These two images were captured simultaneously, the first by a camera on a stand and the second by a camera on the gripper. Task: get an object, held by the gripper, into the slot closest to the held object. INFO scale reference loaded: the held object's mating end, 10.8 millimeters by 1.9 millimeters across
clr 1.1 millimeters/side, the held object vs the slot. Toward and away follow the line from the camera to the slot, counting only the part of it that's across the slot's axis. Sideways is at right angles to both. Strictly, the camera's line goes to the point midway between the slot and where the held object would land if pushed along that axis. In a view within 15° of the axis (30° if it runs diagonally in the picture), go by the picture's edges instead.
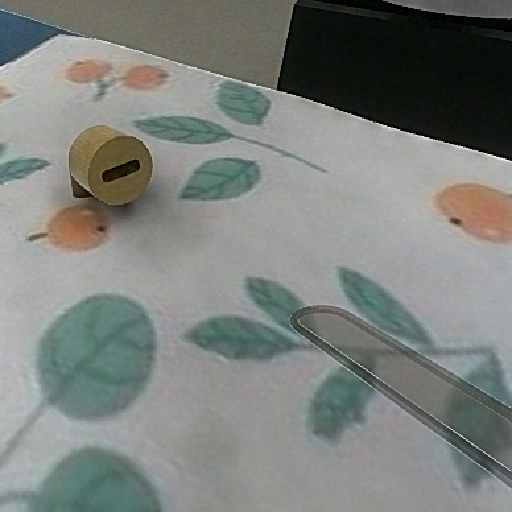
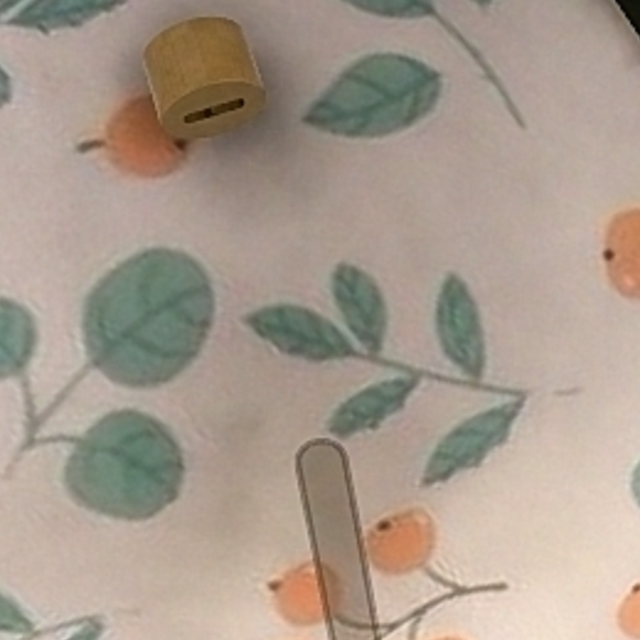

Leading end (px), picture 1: (303, 309)
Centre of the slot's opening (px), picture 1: (121, 171)
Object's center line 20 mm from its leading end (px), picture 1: (398, 374)
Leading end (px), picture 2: (317, 438)
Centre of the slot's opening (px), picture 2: (214, 111)
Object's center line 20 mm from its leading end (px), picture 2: (335, 537)
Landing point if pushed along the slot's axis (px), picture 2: (220, 124)
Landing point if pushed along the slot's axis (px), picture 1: (126, 189)
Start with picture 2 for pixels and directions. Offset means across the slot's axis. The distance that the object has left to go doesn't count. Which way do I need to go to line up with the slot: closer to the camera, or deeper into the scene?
Closer to the camera.
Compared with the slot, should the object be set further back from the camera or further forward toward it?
Further forward
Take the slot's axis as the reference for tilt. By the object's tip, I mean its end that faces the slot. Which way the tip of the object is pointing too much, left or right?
It points too much to the right.
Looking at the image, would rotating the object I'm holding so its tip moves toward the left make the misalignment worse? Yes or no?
No
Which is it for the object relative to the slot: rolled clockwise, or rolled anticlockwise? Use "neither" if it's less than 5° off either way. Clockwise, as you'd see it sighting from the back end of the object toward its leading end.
Clockwise
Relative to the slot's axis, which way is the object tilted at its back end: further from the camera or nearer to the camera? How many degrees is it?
7° nearer
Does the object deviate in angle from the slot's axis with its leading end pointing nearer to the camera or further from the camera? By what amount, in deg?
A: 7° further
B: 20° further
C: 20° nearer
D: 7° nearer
A
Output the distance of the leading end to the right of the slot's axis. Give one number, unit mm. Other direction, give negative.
0.4
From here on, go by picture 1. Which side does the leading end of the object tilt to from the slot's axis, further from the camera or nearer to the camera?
Further
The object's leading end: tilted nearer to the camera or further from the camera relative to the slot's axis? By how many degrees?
9° further
